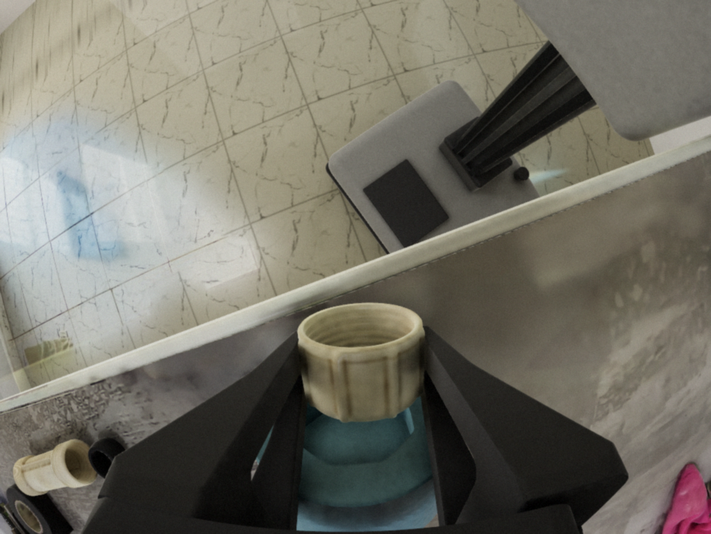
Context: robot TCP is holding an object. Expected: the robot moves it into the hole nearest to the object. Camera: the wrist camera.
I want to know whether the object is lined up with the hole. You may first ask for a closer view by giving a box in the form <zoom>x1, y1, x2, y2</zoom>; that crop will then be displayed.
<zoom>260, 260, 510, 510</zoom>
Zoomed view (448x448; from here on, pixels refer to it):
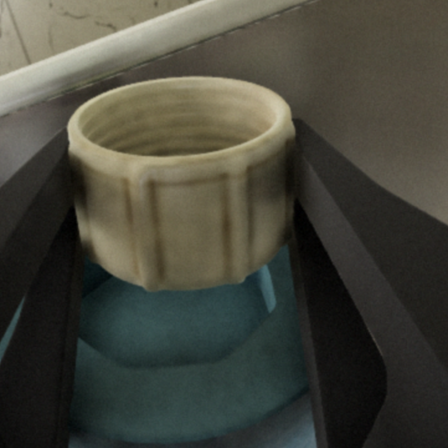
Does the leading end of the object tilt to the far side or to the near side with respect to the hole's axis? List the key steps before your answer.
Leading end at (187, 237)
20 mm back along its center line: (180, 138)
If it were straight, that would be at (180, 145)
The difference has a component of 7.3 px to the far side
At about 3.05 px/mm, that's 7.3 / 3.05 = 2.4 mm
Its rear end leans asin(2.4 / 20) = 7° that way, so its leading end points to the near side
=> near side
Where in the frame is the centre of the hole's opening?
(167, 287)
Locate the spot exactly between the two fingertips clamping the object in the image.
(183, 149)
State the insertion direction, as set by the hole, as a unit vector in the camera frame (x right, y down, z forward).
[0.07, 0.94, 0.34]
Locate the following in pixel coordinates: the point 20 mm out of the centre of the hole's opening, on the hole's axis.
(159, 207)
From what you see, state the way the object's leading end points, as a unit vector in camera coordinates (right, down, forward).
[0.07, 0.97, 0.22]
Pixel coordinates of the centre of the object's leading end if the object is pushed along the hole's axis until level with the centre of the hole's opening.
(191, 288)
